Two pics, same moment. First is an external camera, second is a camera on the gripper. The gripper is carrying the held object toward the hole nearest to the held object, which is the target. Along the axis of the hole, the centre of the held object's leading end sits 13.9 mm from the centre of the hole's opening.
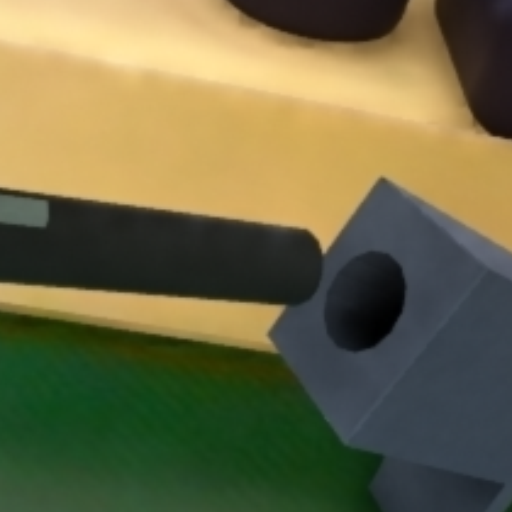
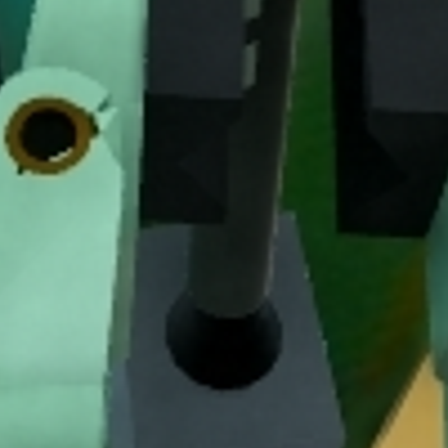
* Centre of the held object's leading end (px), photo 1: (305, 268)
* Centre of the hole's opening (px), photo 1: (362, 301)
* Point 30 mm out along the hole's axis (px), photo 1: (205, 235)
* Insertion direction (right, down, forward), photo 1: [0.75, 0.25, 0.62]
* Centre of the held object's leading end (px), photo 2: (226, 291)
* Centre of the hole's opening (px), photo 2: (223, 332)
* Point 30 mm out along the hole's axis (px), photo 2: (240, 211)
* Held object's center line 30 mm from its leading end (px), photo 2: (244, 99)
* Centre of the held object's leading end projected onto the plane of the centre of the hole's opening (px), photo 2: (219, 344)
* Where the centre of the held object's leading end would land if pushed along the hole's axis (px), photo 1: (371, 296)

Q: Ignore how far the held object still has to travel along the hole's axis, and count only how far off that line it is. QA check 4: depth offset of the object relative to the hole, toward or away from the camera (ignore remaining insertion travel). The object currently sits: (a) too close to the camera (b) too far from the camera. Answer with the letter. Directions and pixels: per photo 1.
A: a

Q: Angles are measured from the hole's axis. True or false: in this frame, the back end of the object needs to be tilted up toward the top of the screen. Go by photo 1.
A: True

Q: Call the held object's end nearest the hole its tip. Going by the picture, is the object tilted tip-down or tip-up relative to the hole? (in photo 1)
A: tip-up

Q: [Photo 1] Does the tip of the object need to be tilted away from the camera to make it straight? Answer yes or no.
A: yes

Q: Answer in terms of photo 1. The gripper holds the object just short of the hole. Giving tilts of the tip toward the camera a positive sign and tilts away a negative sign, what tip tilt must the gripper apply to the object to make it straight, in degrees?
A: -8.3°

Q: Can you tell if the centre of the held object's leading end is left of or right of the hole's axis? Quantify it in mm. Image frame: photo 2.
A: Left, 0.4 mm

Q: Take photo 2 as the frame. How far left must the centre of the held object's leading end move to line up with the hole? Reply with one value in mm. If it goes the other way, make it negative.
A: -0.4
